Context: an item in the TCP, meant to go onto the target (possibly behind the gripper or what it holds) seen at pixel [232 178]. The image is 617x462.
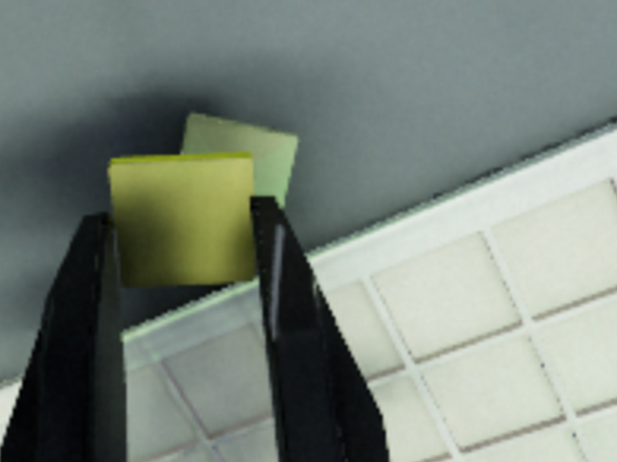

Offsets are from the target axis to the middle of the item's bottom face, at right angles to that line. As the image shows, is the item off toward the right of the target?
No

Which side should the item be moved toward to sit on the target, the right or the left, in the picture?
right

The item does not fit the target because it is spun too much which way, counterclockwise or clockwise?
counterclockwise

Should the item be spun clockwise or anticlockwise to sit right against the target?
clockwise

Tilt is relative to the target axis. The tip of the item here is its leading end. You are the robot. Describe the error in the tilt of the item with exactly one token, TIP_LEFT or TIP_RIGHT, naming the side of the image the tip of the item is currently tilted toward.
TIP_LEFT

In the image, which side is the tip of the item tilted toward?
Left

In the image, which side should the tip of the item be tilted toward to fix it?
Right
